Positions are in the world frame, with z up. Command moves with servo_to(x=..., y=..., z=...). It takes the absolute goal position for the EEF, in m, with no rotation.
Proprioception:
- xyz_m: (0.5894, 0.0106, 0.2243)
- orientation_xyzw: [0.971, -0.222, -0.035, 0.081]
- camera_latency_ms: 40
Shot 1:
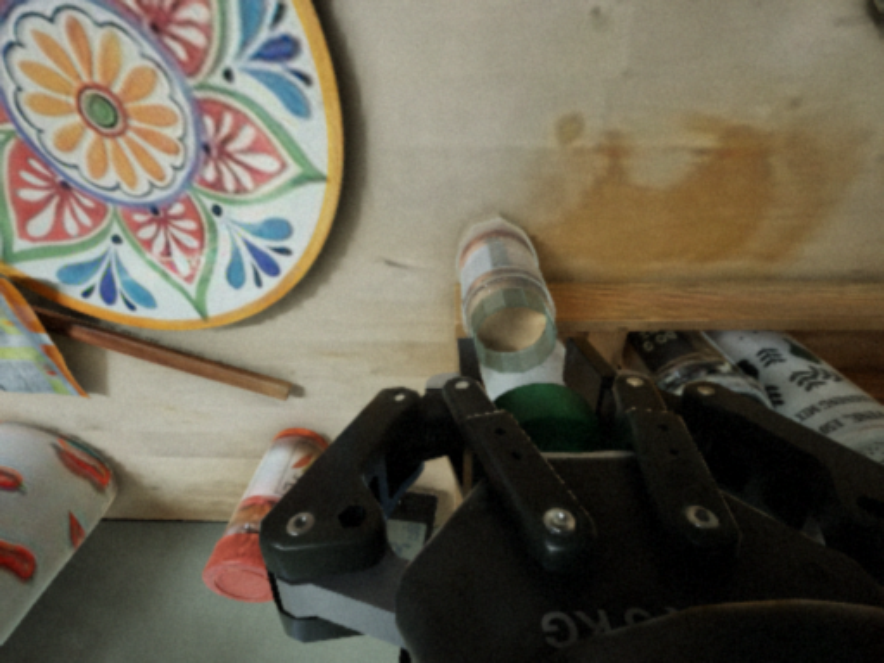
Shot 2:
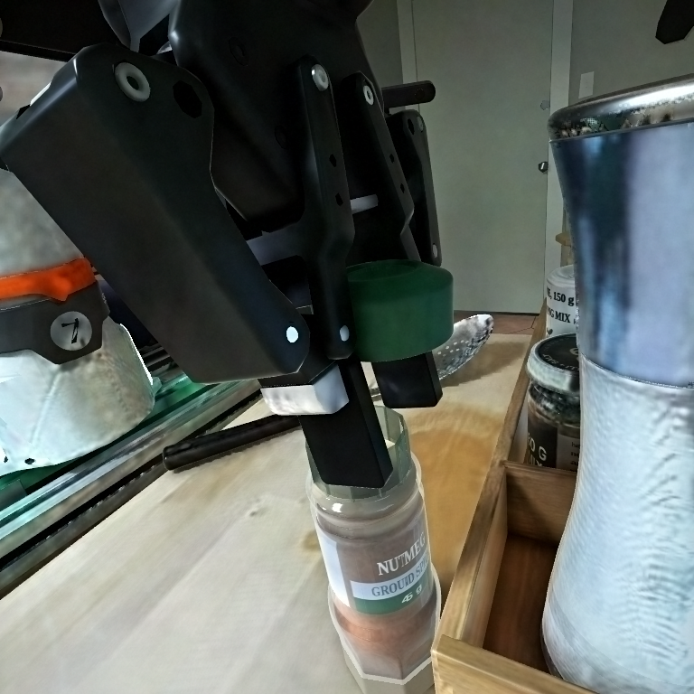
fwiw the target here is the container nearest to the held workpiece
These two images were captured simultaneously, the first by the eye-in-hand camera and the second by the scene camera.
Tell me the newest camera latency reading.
40 ms
